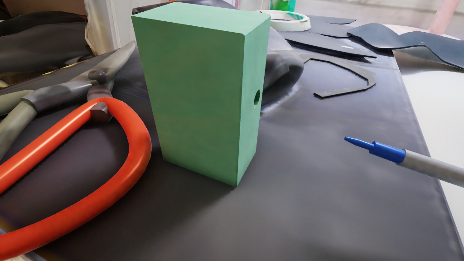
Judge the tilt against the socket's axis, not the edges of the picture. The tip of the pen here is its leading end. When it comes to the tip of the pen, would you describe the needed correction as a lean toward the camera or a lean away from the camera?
Away

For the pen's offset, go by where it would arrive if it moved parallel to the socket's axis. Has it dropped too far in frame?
Yes

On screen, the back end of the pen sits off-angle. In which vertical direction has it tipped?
Down

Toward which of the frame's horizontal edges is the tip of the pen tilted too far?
Toward the top edge
